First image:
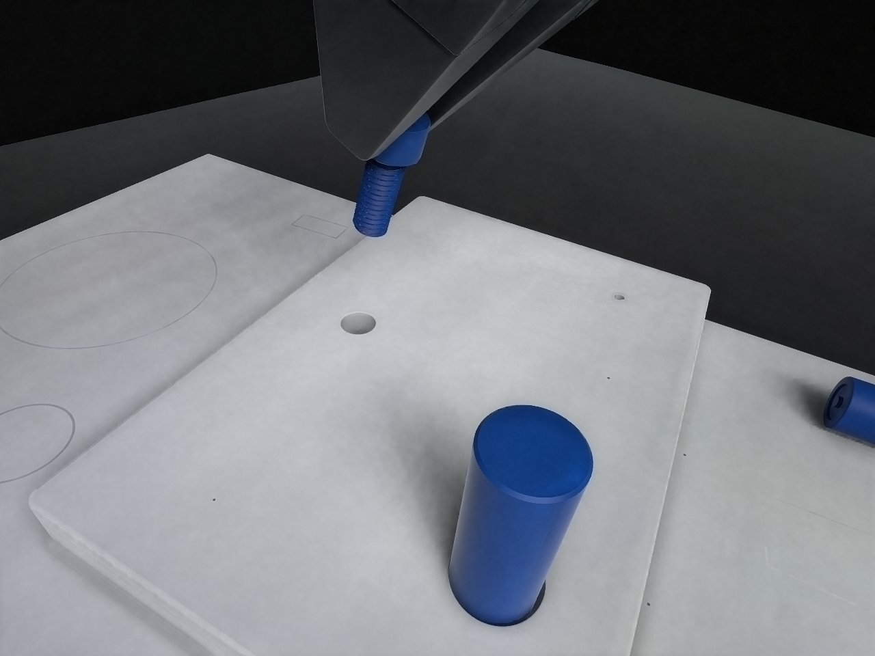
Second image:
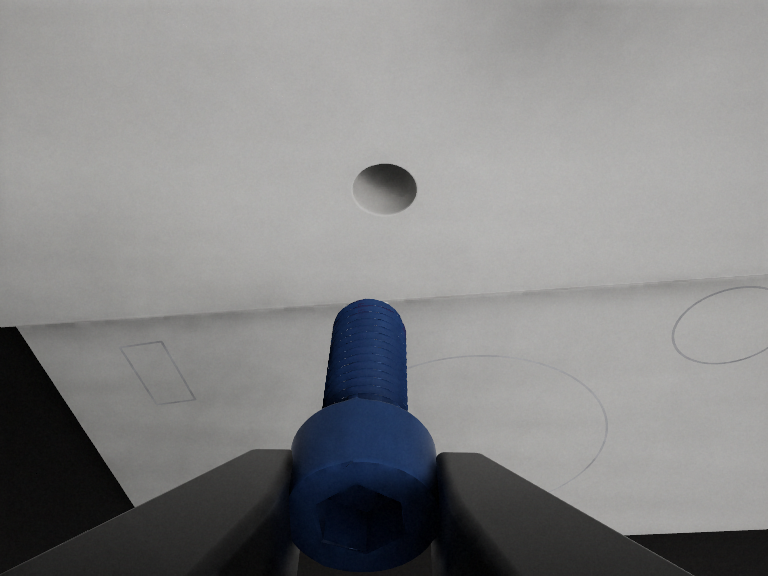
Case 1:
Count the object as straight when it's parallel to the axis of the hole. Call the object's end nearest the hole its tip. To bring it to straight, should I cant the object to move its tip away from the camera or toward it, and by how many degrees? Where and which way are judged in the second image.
Tip toward the camera, 14°
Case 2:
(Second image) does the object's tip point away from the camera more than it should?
yes
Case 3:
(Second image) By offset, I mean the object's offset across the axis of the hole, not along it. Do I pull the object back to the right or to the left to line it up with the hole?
right
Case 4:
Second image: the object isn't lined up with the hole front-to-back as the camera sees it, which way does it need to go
back, away from the camera
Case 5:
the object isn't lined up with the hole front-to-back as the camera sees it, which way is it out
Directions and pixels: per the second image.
forward, toward the camera
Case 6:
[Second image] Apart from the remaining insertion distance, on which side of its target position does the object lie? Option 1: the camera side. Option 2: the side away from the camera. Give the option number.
1
